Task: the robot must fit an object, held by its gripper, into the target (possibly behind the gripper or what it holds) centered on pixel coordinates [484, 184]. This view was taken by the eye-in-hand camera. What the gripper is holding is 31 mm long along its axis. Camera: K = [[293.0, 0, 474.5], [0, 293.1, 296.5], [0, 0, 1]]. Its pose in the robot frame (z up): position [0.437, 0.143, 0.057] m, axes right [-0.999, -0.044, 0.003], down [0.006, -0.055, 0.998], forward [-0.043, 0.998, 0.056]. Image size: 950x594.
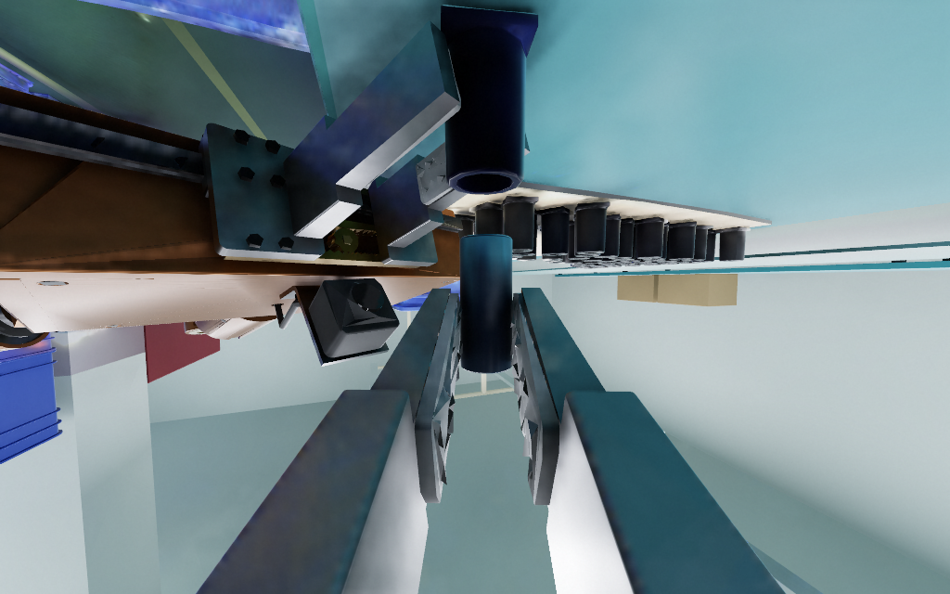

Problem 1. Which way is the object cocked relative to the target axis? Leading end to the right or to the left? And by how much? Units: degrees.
0°
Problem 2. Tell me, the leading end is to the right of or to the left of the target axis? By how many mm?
Right, 0.3 mm
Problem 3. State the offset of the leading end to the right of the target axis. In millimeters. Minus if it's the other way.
0.3
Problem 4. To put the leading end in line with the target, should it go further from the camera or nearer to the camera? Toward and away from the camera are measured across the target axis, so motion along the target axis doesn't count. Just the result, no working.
Further
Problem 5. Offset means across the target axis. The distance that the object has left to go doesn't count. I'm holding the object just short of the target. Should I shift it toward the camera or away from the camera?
I should shift it away from the camera.
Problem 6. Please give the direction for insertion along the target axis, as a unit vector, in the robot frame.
[0.00, 0.00, -1.00]
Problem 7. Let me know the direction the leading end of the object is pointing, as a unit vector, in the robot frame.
[0.00, 0.01, -1.00]
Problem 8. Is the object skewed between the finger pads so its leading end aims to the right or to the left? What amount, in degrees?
0°
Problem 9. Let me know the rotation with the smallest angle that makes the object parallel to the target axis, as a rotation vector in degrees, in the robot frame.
[-1, 0, 0]
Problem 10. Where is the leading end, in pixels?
[485, 238]
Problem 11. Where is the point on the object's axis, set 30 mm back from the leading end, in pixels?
[486, 362]
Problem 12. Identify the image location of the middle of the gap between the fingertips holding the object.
[486, 319]
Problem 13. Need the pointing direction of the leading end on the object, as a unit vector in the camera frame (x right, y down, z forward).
[0.00, -1.00, -0.04]
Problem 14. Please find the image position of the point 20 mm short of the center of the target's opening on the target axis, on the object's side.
[484, 265]
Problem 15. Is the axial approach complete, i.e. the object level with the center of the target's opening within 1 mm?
No
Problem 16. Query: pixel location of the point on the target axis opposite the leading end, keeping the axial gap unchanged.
[484, 240]
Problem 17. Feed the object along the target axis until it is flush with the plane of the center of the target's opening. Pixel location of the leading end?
[485, 179]
